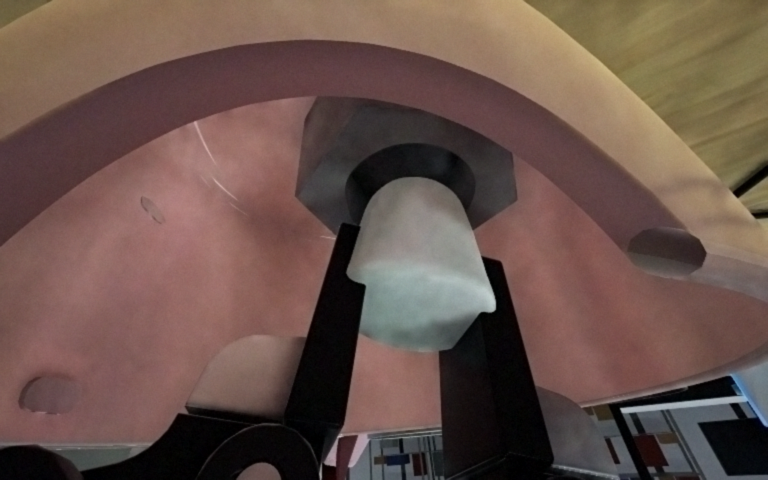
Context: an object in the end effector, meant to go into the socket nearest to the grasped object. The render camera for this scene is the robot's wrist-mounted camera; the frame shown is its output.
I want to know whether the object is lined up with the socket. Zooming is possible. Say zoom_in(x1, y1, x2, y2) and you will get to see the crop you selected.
zoom_in(230, 100, 600, 470)
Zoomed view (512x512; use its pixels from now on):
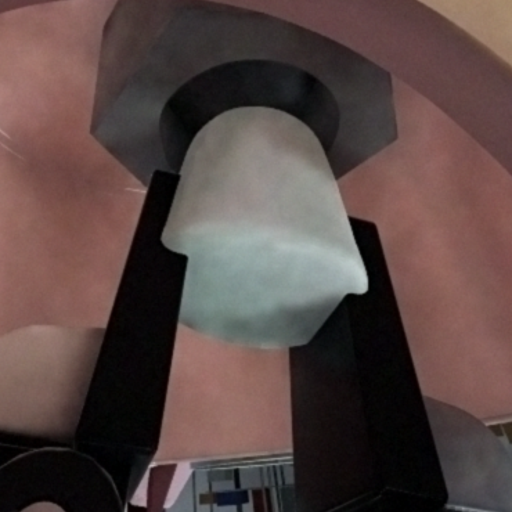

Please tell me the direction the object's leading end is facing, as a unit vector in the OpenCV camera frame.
[0.08, -0.65, 0.76]

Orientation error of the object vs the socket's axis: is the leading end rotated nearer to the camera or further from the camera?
Further

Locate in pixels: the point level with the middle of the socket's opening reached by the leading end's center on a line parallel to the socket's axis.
[252, 148]

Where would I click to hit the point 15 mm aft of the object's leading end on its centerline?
[255, 226]

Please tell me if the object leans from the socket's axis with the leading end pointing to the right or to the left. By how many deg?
6° right

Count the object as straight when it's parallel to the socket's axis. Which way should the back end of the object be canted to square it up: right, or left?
It should be canted right.

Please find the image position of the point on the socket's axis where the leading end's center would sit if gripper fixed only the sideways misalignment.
[255, 160]

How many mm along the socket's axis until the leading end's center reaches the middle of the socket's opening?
5.4 mm

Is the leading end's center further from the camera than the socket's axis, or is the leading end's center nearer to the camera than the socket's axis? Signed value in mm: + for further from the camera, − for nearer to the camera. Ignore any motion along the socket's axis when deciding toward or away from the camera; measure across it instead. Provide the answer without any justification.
2.9

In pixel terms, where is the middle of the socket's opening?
[251, 138]

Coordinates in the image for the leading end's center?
[255, 170]

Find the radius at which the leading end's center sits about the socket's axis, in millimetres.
2.9
